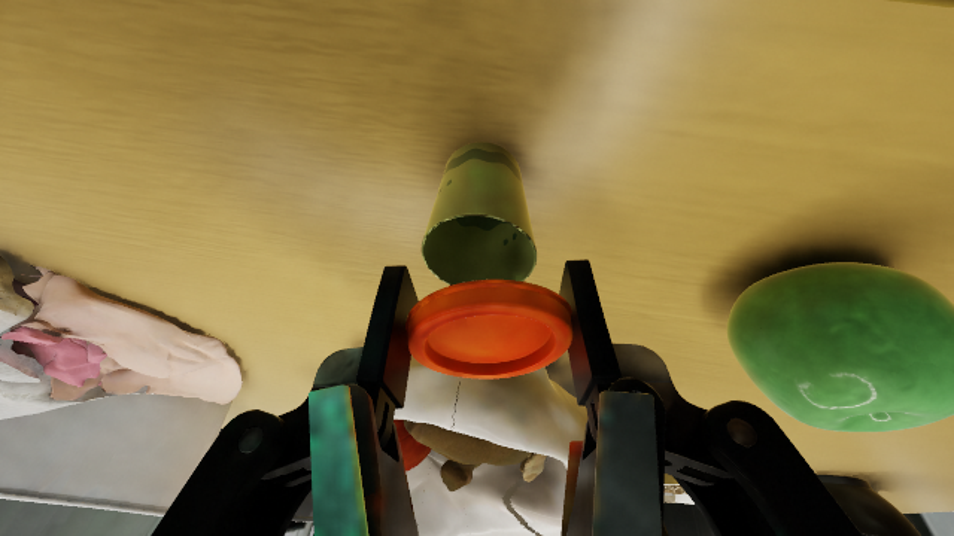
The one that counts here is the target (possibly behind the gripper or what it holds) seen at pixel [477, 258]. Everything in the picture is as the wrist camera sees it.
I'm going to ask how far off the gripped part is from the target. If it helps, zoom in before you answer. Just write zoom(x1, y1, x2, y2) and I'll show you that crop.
zoom(350, 70, 680, 400)
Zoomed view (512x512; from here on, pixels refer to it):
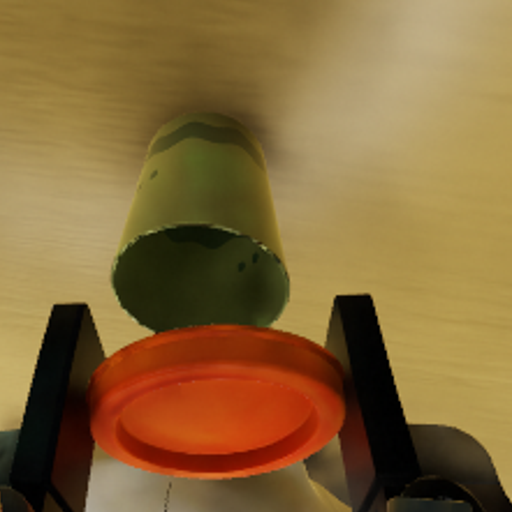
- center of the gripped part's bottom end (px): [216, 397]
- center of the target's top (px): [198, 292]
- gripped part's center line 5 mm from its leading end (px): [217, 420]
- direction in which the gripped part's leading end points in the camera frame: [-0.02, -0.77, 0.64]
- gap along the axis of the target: 30.8 mm
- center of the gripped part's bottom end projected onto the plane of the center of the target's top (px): [228, 285]
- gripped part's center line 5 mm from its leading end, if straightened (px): [213, 420]
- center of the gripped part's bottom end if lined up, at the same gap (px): [180, 402]
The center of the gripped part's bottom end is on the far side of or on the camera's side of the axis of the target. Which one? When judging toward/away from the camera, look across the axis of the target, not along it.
camera's side
